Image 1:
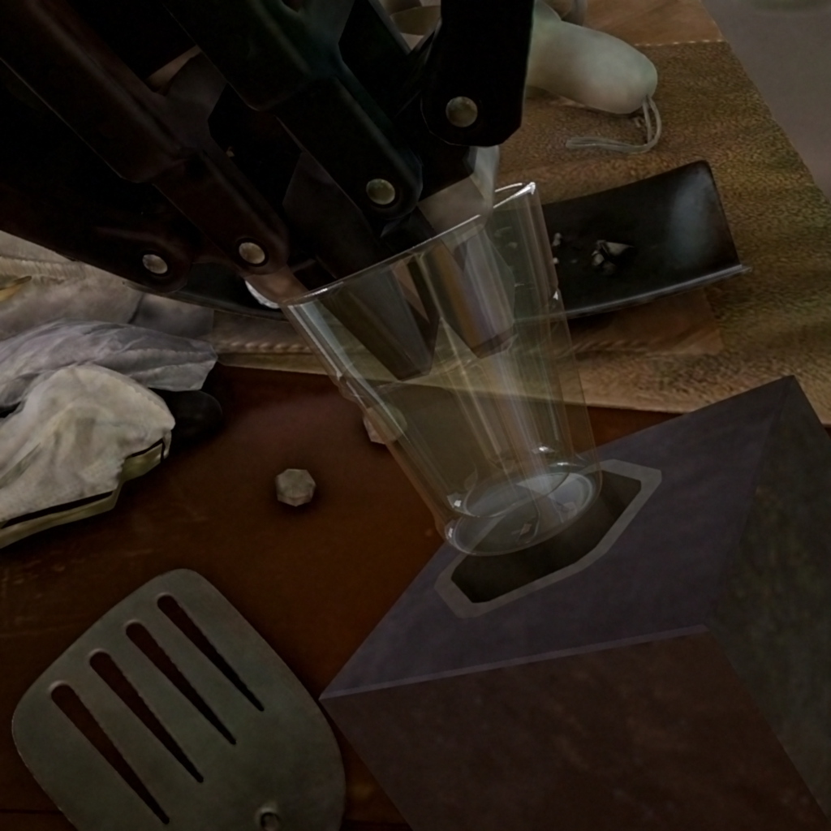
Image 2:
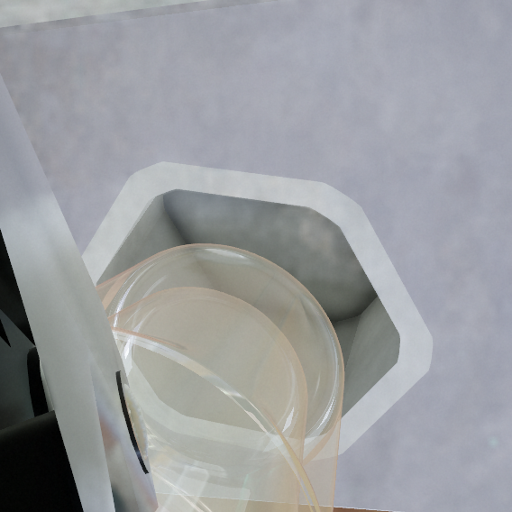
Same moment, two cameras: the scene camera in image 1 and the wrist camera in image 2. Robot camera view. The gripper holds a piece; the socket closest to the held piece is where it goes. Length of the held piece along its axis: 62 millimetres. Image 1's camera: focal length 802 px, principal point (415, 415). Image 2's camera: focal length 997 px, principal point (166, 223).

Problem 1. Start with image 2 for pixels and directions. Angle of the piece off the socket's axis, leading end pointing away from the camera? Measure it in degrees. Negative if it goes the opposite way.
10
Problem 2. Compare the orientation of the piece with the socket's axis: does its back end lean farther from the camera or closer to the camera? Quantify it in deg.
10° closer
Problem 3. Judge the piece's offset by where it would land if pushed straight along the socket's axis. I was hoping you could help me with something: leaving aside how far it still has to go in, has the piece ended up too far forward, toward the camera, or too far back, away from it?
back
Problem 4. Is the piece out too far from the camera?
Yes
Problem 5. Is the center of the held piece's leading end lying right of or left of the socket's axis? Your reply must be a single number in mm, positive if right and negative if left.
0
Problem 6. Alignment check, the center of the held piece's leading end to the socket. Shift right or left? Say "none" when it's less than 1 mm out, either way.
none
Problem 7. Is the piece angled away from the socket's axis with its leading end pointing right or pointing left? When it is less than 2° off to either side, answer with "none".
right
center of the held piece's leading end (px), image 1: (523, 510)
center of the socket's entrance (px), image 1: (541, 531)
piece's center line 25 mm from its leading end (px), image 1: (478, 408)
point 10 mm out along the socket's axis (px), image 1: (517, 493)
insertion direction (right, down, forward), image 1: [0.54, 0.83, 0.14]
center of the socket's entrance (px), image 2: (241, 321)
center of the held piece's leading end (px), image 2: (222, 355)
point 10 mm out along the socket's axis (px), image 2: (222, 363)
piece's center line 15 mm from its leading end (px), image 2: (188, 406)
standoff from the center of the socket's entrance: 5 mm
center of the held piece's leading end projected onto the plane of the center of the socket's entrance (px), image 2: (232, 334)
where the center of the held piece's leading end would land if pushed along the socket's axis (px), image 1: (536, 529)
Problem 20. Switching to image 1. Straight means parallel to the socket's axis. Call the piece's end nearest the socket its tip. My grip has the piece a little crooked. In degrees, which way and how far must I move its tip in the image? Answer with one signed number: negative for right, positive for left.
-8°
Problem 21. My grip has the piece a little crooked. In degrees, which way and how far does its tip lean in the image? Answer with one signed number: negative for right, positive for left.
8°
